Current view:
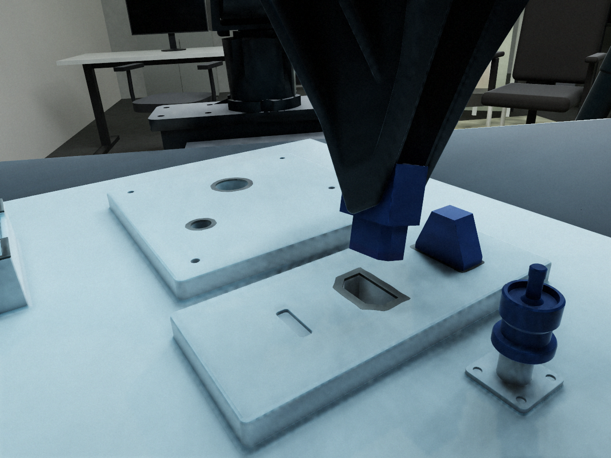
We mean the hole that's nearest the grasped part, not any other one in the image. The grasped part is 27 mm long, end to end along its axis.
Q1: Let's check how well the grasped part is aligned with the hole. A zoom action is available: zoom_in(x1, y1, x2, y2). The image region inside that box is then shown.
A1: zoom_in(230, 130, 450, 350)
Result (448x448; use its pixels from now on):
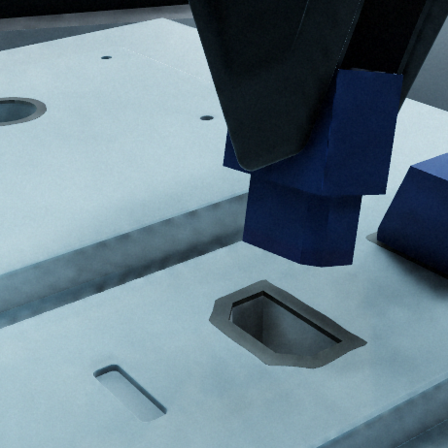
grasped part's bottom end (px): [291, 251]
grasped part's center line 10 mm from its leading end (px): [300, 182]
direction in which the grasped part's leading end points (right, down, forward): [-0.11, 0.98, 0.19]
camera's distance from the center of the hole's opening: 14.4 cm
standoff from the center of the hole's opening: 15 mm
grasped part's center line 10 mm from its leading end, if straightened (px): [292, 187]
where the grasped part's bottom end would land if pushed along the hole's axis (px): [288, 336]
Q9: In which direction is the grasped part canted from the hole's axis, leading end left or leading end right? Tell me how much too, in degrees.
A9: 6.3 deg left
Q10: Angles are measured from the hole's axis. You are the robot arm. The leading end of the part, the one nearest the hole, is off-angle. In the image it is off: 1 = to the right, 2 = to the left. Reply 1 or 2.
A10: 2
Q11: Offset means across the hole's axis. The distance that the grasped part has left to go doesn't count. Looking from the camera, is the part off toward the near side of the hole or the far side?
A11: Near side
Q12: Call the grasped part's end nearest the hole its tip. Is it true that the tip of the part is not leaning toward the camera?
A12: No
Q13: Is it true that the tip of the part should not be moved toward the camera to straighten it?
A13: Yes
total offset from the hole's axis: 4 mm
